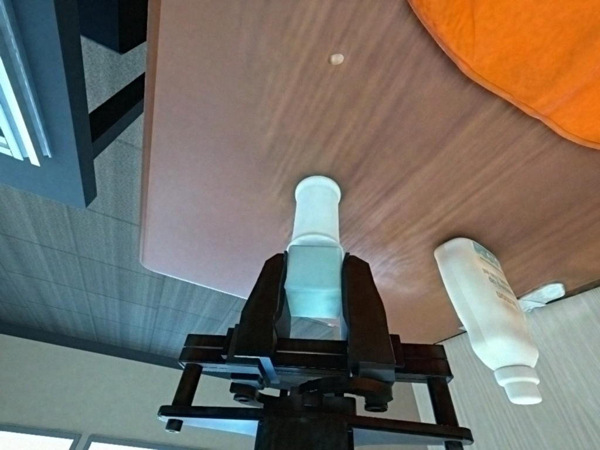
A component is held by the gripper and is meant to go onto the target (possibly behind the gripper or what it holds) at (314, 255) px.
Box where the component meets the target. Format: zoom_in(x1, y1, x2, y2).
zoom_in(260, 200, 380, 320)
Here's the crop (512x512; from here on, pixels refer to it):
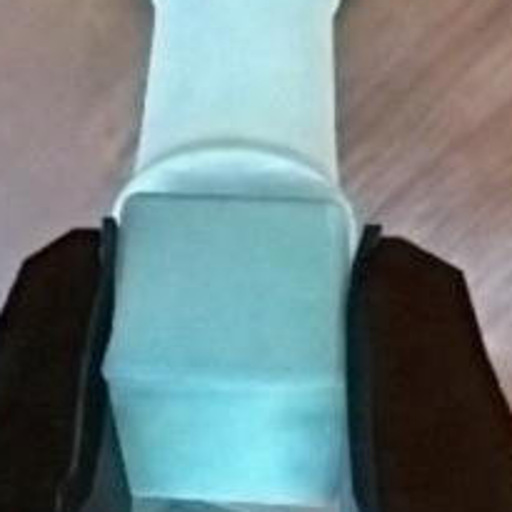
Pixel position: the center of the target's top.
(233, 238)
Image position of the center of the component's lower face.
(233, 256)
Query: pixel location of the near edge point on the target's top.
(236, 157)
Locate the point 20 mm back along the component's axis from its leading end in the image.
(226, 409)
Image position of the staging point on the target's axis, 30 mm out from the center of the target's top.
(221, 472)
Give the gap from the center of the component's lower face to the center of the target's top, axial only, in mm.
4.0 mm
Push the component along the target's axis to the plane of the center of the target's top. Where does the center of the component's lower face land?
(234, 229)
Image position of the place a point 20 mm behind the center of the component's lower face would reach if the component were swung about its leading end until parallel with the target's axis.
(226, 411)
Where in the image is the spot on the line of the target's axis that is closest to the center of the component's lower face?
(231, 265)
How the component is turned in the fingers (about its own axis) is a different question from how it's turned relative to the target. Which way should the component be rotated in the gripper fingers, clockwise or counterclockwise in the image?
Counterclockwise
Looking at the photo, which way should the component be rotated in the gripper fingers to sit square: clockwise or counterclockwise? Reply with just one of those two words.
counterclockwise
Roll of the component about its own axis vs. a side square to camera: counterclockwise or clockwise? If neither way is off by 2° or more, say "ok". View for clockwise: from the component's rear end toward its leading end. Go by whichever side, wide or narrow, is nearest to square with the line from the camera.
ok
